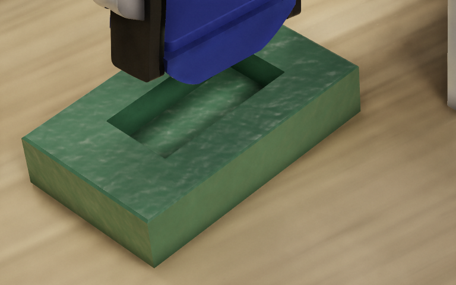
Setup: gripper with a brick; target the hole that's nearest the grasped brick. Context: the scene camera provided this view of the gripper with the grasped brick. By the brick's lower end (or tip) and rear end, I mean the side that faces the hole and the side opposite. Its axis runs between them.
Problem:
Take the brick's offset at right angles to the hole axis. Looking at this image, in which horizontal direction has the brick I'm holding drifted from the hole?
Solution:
To the right.
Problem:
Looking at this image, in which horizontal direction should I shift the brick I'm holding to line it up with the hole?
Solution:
To the left.
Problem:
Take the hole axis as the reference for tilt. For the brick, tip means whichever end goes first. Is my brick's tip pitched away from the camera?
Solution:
Yes.
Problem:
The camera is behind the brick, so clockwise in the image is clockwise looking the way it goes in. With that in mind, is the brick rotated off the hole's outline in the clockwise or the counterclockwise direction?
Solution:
It's rotated off in the clockwise direction.
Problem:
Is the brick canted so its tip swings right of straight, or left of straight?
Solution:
Left
